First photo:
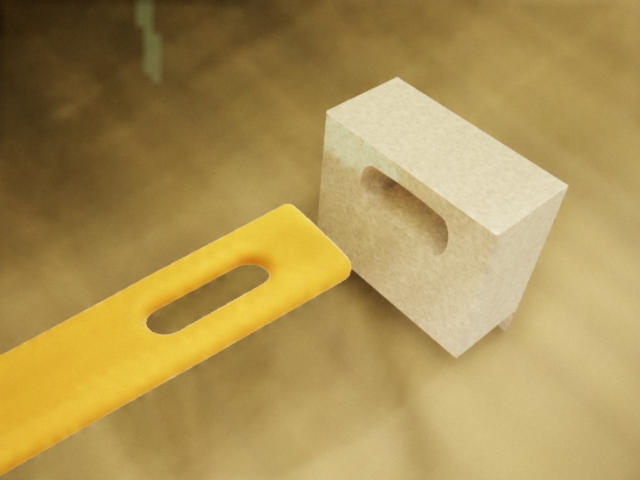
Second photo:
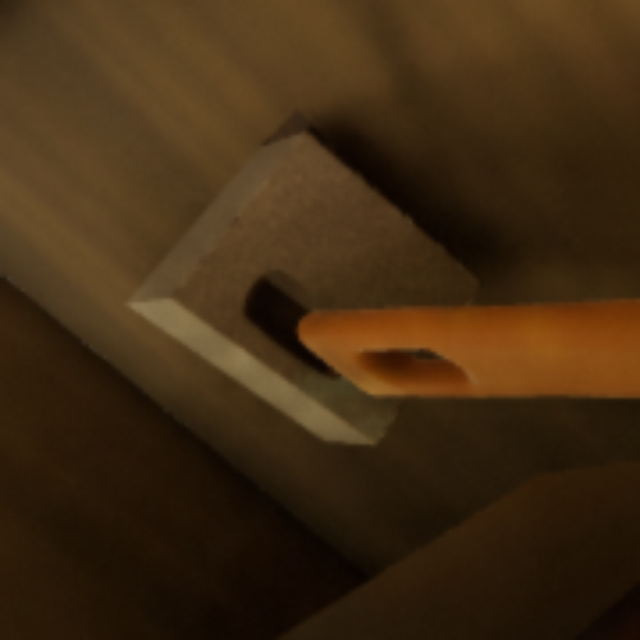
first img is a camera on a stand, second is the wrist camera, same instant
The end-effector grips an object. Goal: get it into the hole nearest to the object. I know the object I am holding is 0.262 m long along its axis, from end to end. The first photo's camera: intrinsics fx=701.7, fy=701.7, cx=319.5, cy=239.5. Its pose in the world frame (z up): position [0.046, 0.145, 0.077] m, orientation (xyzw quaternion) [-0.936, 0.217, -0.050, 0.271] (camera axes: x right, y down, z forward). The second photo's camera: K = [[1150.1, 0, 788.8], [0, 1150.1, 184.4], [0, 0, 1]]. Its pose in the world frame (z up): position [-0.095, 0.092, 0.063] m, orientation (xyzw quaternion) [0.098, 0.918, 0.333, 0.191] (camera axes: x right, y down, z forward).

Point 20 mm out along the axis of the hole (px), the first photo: [340, 247]
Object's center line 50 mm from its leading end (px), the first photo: [100, 354]
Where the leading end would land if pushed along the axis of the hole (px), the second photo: [282, 356]
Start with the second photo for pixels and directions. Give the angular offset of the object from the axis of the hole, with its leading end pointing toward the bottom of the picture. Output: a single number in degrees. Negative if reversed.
-1
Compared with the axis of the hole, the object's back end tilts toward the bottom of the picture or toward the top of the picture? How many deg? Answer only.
Down, 1 deg
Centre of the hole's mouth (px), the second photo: [305, 326]
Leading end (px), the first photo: [321, 235]
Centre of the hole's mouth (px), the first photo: [402, 209]
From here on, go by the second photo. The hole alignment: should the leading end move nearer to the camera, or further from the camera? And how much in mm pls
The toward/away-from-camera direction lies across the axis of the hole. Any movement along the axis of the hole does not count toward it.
Further, 5.0 mm
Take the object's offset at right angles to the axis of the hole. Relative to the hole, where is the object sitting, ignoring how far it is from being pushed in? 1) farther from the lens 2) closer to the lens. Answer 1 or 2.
2
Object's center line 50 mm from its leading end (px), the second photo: [497, 356]
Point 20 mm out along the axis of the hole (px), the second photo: [349, 323]
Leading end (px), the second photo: [340, 355]
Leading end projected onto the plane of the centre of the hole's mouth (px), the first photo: [408, 184]
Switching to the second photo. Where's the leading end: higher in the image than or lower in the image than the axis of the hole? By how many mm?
Lower, 6.1 mm
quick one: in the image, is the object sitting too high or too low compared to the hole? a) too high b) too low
b
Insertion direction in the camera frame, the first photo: [0.75, -0.45, 0.49]
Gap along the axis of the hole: 26.4 mm
